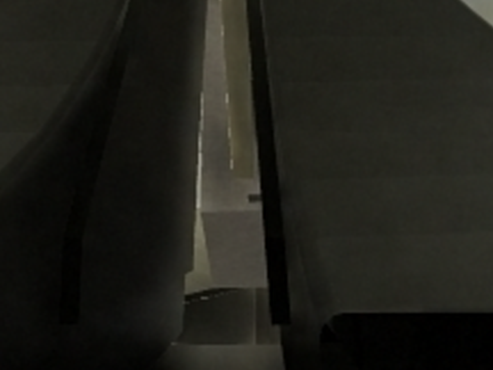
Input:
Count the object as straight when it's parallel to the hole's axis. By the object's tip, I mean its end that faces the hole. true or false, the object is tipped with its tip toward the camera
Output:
true
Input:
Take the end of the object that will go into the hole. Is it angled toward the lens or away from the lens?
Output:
Toward the lens
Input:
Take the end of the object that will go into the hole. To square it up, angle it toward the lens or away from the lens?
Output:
Away from the lens
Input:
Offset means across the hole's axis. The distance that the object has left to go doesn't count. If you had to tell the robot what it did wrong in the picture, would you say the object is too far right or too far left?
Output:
I'd say it's too far left.
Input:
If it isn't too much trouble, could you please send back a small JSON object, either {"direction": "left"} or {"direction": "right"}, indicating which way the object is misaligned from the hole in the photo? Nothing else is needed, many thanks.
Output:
{"direction": "left"}
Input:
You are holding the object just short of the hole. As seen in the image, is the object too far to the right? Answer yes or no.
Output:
No
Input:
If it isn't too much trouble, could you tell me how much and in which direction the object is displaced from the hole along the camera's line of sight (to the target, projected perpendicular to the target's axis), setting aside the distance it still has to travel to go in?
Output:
2.2 mm away from the camera
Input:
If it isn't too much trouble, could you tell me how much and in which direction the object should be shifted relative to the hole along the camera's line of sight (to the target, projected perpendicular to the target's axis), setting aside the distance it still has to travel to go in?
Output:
2.2 mm toward the camera
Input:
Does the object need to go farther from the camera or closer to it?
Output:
Closer to the camera, by 2.2 mm.
